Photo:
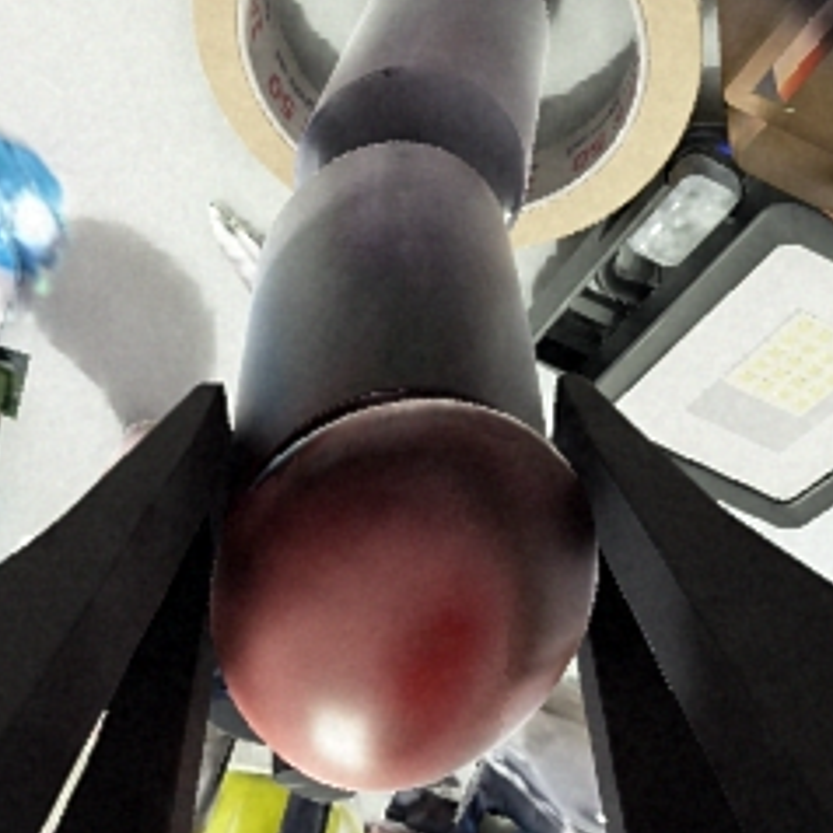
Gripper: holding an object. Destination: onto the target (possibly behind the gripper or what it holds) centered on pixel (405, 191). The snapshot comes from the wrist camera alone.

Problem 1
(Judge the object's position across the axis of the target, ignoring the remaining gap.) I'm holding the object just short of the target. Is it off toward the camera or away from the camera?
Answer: It's off away from the camera.
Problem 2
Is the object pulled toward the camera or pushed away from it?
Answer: pushed
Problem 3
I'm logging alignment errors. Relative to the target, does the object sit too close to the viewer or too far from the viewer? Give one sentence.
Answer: It sits too far from the viewer.
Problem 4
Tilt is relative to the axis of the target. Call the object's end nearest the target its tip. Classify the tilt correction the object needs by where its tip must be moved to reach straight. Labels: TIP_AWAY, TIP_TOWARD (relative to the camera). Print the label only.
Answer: TIP_TOWARD
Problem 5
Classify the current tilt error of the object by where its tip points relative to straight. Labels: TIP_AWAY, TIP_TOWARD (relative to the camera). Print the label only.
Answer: TIP_AWAY
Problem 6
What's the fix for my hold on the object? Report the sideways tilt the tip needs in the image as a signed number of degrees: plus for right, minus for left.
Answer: 9°
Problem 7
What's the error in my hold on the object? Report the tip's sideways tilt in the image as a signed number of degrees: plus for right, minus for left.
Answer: -9°
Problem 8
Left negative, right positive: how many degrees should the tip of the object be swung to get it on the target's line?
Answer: 9°
